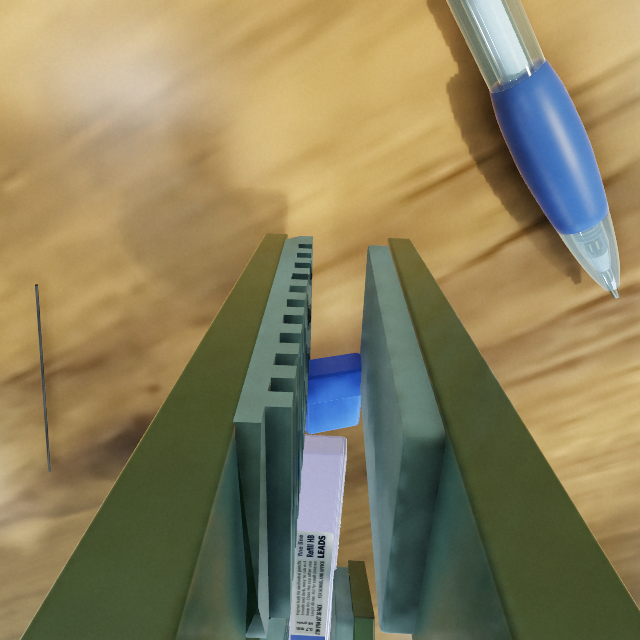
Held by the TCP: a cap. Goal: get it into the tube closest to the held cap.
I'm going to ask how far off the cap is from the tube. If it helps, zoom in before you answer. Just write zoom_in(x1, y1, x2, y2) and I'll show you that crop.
zoom_in(260, 340, 390, 470)
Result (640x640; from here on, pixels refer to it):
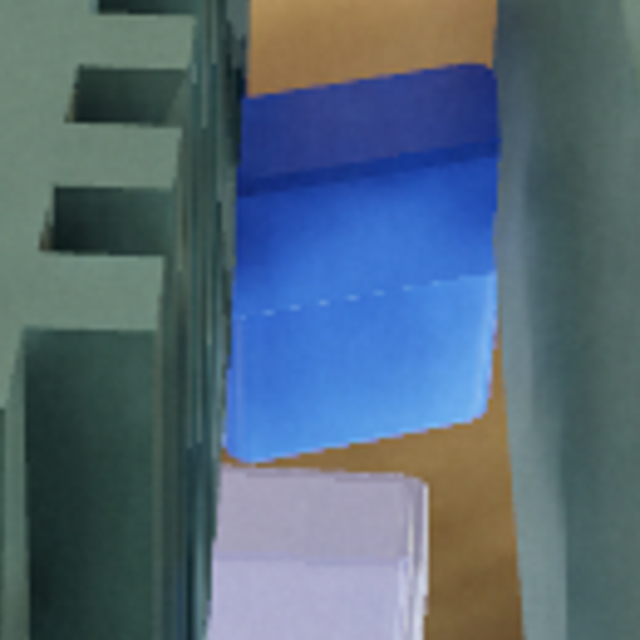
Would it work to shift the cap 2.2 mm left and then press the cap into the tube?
No. Turn the cap 18° clockwise, as seen from its tail end. Then make that move, and slide it straight in.
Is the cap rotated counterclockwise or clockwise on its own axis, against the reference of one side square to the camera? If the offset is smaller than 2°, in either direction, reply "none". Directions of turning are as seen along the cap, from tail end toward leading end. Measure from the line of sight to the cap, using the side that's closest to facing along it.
counterclockwise
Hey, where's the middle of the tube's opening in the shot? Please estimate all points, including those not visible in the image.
[281, 515]
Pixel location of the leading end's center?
[348, 411]
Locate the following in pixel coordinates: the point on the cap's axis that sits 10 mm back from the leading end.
[359, 185]
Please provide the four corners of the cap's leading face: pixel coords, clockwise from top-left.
[205, 401], [458, 354], [492, 422], [231, 472]
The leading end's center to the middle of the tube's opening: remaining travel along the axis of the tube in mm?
5.7 mm
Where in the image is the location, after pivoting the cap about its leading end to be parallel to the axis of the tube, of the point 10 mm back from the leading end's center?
[362, 187]
